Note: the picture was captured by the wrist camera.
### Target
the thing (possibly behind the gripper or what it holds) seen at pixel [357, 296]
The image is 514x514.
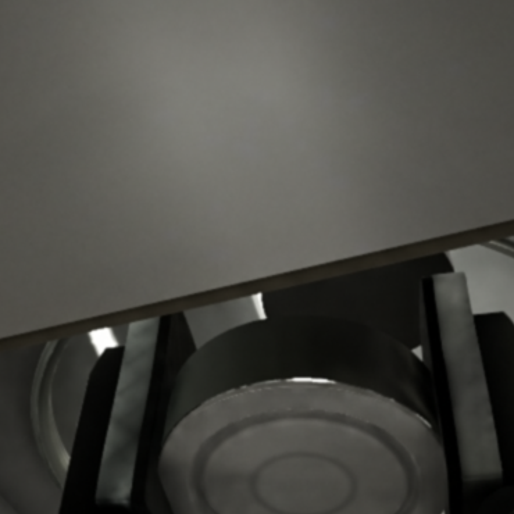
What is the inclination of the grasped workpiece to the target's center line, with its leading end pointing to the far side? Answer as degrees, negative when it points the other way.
2.2
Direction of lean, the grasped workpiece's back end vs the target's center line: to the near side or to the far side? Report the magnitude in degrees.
2.2 degrees to the near side
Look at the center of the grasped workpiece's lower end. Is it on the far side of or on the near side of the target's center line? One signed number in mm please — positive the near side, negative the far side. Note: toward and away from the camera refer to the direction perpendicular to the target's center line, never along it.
18.0
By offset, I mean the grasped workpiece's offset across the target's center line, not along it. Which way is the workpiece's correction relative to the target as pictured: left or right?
Right
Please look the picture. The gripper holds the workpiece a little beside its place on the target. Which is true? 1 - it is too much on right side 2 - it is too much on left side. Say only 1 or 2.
2
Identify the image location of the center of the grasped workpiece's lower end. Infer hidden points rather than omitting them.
(304, 416)
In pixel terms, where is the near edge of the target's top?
(357, 217)
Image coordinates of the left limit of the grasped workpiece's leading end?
(171, 418)
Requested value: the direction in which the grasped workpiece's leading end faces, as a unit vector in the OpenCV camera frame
[0.05, -0.64, 0.77]
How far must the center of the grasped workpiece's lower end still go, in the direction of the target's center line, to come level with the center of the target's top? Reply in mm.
45.9 mm
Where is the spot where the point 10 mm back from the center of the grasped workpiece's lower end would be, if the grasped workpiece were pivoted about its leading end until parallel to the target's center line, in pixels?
(304, 472)
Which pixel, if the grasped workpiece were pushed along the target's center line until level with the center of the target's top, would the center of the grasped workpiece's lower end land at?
(305, 229)
